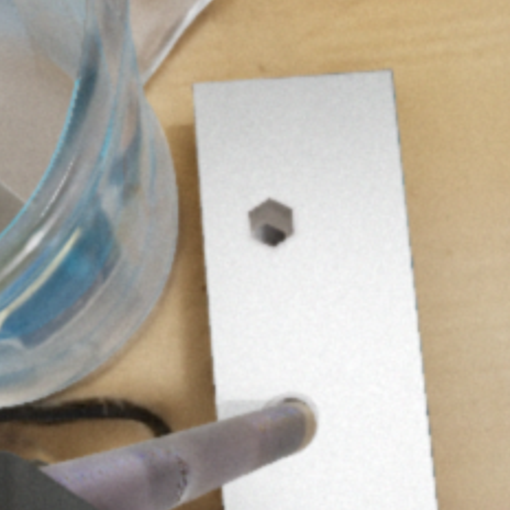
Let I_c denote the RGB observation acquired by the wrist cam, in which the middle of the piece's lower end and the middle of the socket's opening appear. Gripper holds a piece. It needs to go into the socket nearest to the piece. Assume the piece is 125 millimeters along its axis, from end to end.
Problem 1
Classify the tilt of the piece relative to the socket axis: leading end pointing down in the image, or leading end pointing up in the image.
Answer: Up
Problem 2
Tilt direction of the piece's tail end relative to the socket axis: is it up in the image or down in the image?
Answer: Down
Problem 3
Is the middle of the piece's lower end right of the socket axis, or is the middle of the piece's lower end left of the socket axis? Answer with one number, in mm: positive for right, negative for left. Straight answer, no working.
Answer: 0.1
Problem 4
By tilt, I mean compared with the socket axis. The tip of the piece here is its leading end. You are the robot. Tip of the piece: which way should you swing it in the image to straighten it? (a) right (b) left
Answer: b
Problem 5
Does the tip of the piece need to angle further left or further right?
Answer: Further left
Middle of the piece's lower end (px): (293, 427)
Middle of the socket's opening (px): (288, 424)
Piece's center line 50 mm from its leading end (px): (192, 463)
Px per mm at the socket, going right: 6.2
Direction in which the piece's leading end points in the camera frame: [0.23, 0.14, 0.96]
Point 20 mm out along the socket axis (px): (293, 428)
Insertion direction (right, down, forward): [-0.03, 0.19, 0.98]
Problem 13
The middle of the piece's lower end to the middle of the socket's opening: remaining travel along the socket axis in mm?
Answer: Unclear when looking along the axis: roughly 2 to 23 mm. A look from the side would help.
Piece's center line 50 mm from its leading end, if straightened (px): (314, 442)
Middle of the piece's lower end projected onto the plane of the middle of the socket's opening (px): (288, 423)
